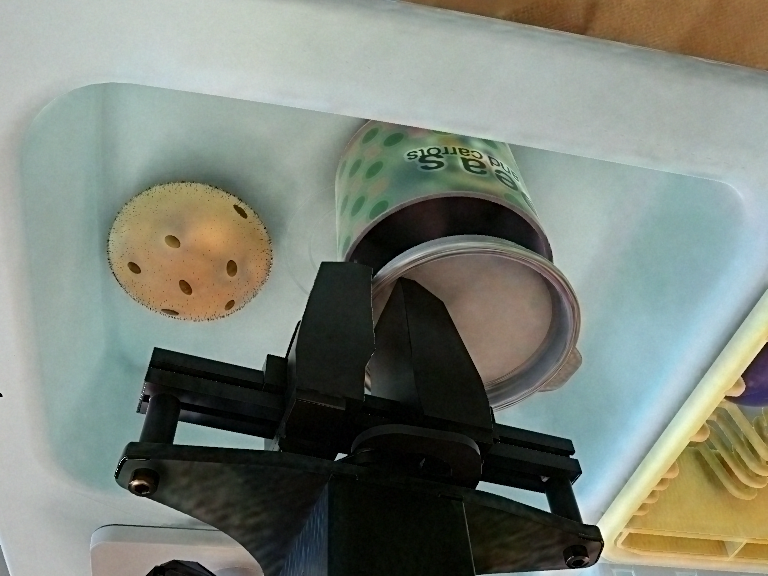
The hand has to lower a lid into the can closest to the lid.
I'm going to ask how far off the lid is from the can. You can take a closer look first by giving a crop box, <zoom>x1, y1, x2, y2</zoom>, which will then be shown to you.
<zoom>260, 150, 610, 500</zoom>
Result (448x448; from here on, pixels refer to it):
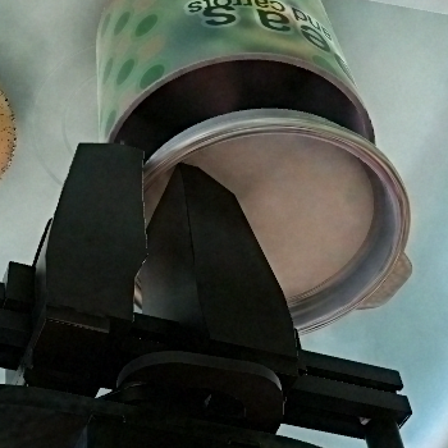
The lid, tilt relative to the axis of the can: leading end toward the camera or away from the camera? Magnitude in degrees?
1° away
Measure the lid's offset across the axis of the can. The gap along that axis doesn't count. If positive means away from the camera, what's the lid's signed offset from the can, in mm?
+5.3 mm
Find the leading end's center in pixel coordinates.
[254, 216]
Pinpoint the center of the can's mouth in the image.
[238, 171]
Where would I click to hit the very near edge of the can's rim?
[214, 64]
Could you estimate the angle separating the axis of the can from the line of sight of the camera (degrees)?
40
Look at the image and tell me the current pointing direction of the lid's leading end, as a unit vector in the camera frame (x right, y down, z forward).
[-0.06, -0.62, 0.78]
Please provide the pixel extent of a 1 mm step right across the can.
4.4
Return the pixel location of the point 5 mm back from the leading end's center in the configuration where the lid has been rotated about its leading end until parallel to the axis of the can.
[257, 231]
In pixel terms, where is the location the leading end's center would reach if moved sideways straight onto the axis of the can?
[244, 200]
